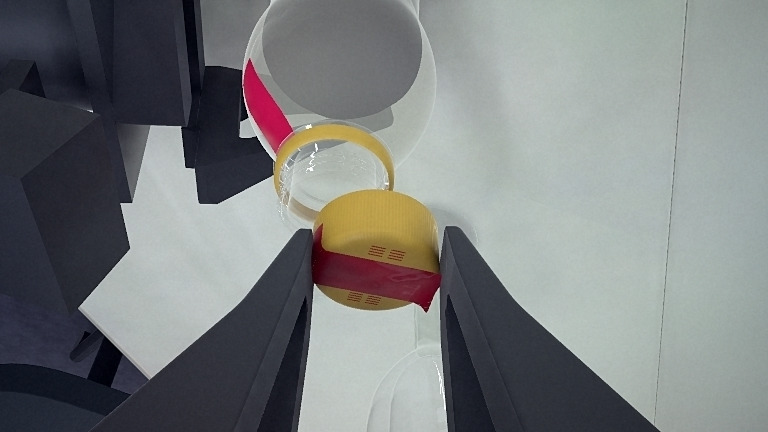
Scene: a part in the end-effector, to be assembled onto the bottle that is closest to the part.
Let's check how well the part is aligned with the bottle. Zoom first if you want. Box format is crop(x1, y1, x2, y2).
crop(220, 40, 550, 370)
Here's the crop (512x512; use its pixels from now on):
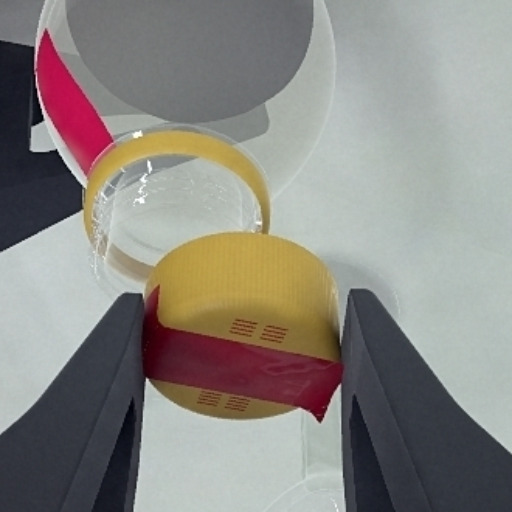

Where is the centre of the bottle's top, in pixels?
(174, 271)

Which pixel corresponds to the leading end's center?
(241, 300)

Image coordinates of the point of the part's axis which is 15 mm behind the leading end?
(239, 379)

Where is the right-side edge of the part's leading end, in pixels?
(337, 304)

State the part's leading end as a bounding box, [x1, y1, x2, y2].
[144, 231, 337, 360]

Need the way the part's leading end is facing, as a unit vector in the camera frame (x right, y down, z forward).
[0.00, -0.73, 0.69]

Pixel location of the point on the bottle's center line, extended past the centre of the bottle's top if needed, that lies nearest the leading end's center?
(172, 292)

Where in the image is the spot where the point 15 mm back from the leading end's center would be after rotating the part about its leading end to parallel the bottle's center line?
(241, 375)

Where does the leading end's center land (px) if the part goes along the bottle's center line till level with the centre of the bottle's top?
(241, 279)

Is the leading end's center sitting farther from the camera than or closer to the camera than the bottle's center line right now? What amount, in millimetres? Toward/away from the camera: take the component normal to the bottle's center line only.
farther, 1.2 mm

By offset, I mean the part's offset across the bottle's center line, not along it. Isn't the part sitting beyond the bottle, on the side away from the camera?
Yes

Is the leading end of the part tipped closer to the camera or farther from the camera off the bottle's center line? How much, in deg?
closer, 4°

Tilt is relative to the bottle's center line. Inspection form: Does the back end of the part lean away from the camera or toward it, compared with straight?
The back end leans 4° away from the camera.

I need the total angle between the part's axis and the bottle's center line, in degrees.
4°
